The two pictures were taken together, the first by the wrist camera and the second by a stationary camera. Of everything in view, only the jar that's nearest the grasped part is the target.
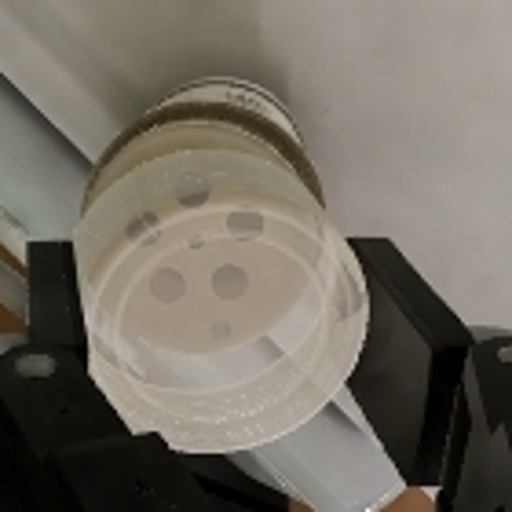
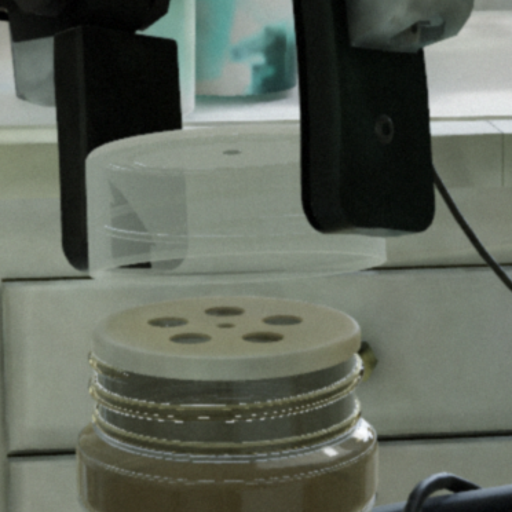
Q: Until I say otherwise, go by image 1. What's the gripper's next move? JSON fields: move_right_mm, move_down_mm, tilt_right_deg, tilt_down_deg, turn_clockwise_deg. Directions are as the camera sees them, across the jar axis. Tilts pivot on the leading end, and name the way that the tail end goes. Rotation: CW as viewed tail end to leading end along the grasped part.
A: {"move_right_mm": -1.1, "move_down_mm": -4.2, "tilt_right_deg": -13, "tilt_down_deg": -12, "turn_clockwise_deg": 0}
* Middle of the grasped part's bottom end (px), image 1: (199, 277)
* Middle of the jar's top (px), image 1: (195, 242)
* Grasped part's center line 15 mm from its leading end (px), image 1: (217, 322)
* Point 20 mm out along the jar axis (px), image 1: (189, 270)
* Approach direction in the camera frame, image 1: [0.19, -0.22, 0.96]
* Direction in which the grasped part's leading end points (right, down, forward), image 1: [-0.04, -0.42, 0.91]
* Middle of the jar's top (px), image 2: (225, 324)
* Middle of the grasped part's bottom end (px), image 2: (238, 269)
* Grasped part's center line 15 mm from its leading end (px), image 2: (233, 168)
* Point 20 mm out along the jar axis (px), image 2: (223, 189)
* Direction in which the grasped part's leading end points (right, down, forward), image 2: [0.05, 0.98, -0.17]
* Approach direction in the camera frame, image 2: [0.01, 0.99, 0.14]
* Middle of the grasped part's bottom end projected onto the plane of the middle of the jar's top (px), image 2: (238, 318)
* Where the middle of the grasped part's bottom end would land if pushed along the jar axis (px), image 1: (201, 267)
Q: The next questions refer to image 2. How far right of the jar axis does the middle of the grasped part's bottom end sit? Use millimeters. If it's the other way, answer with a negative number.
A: +1.9
